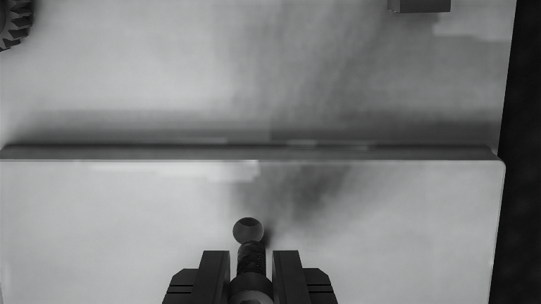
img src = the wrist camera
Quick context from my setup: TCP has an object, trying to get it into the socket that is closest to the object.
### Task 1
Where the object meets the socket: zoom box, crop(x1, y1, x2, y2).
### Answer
crop(160, 174, 290, 304)
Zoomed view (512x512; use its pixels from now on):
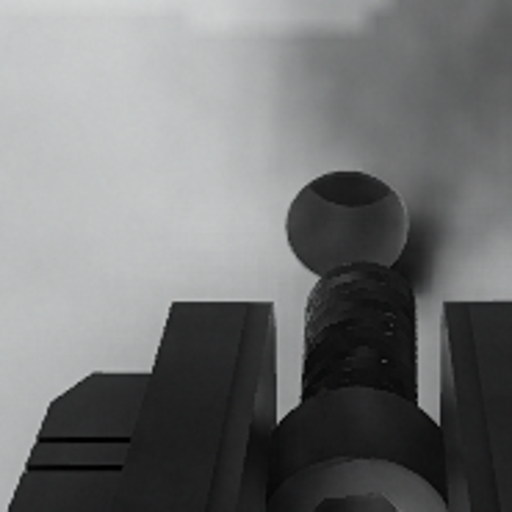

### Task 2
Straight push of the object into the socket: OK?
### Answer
Not yet. Swing the object's tail end 4° toward the camera, pivoting on its leading end. Move the object 0.14 cm left and 0.55 cm toward the camera. Then push it straight in.
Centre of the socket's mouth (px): [347, 227]
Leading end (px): [361, 306]
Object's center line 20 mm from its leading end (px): [357, 463]
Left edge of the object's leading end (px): [305, 303]
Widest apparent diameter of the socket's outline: 119 px
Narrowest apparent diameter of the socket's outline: 108 px
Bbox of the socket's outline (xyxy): [288, 172, 406, 281]
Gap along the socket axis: 0.19 cm
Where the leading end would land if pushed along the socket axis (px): [361, 294]
